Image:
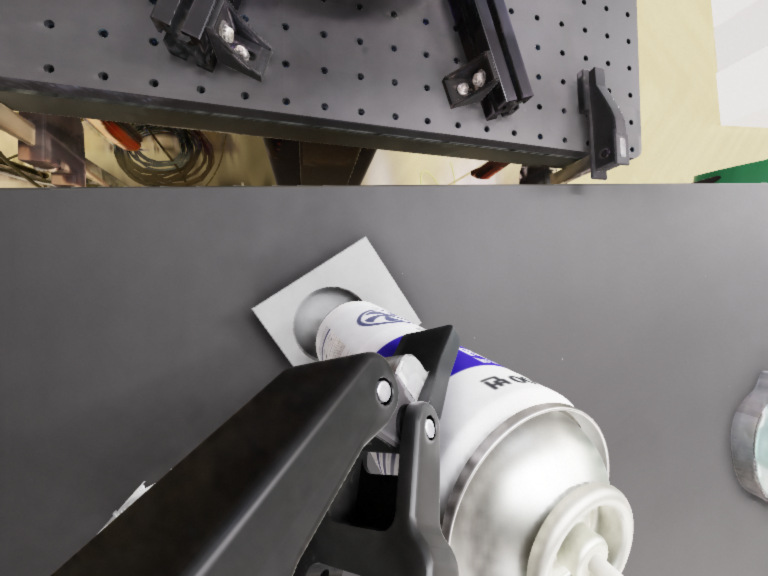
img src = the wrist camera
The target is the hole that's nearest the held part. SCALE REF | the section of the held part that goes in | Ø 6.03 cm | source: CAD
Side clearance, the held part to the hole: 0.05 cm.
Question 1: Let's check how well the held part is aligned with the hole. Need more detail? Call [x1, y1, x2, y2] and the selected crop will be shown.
[230, 176, 630, 576]
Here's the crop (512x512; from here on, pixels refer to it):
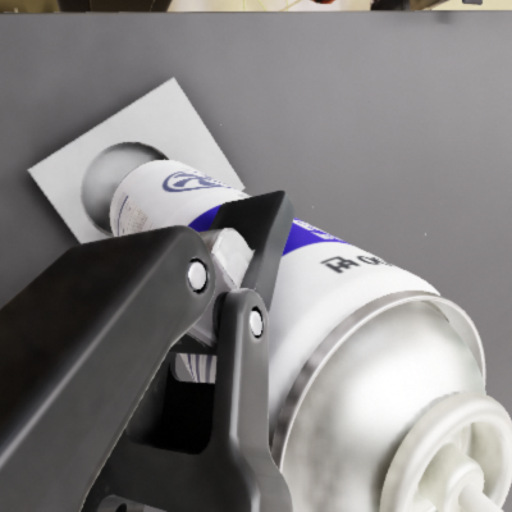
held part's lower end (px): (159, 208)
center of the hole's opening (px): (131, 190)
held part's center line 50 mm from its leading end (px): (189, 236)
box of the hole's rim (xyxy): [80, 141, 179, 240]
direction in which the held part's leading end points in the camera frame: [-0.38, -0.12, 0.92]
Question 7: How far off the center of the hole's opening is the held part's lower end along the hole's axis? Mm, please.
Unclear from nearly end-on: about 0 to 21 mm. A side view would settle it.
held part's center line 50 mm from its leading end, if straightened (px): (175, 222)
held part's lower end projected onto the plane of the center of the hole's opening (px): (155, 205)
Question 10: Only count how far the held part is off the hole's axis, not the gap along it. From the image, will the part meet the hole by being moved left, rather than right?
Yes
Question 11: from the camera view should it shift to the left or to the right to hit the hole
to the left
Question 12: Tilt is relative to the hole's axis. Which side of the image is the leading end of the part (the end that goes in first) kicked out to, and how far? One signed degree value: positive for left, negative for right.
8°
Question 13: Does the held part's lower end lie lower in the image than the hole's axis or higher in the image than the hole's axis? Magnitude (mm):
lower, 9.3 mm
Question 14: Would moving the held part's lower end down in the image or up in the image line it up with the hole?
up
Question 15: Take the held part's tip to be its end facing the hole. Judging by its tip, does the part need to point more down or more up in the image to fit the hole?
down
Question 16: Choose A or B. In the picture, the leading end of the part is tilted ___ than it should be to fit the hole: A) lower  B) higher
B
